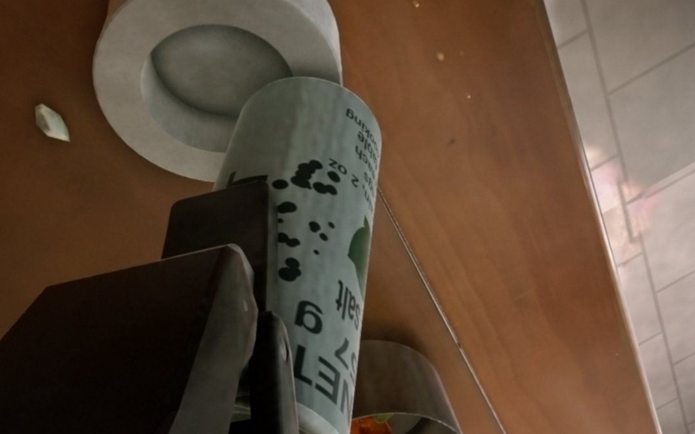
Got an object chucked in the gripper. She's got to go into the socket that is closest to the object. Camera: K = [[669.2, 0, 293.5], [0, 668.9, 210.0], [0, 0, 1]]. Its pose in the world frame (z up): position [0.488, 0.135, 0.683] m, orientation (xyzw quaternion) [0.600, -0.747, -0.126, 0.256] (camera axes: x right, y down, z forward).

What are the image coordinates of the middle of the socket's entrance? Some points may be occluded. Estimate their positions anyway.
(218, 93)
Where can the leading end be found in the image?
(309, 136)
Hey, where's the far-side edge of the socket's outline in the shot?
(219, 152)
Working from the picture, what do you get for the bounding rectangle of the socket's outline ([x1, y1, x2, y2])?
[140, 23, 295, 152]
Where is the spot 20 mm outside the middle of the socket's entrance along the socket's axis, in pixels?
(212, 139)
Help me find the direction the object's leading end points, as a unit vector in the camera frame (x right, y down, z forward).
[0.16, -0.69, 0.71]
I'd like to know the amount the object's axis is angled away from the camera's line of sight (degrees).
39 degrees
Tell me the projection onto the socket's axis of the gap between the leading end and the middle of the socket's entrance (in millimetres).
4.6 mm
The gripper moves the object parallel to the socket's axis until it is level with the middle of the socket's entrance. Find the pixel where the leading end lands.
(308, 126)
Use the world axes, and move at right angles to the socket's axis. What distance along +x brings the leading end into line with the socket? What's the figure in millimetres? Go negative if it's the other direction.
14.8
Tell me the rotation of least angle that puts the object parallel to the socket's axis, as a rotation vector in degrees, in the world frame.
[9, -2, 3]
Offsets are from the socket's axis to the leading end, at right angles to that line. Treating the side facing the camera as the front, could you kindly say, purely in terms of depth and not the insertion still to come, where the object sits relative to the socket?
Behind it
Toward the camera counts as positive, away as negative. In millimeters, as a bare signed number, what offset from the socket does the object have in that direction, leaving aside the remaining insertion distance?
-9.6
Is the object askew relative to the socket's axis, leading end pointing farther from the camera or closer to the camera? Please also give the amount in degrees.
Farther, 1 degree
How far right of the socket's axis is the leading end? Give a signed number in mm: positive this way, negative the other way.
25.9
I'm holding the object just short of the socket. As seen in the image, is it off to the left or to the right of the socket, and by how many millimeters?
To the right, 25.9 mm
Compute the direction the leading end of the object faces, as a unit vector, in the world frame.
[0.17, -0.41, -0.90]
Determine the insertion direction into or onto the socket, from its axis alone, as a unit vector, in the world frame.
[0.22, -0.26, -0.94]
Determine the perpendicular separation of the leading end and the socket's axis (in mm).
27.6 mm
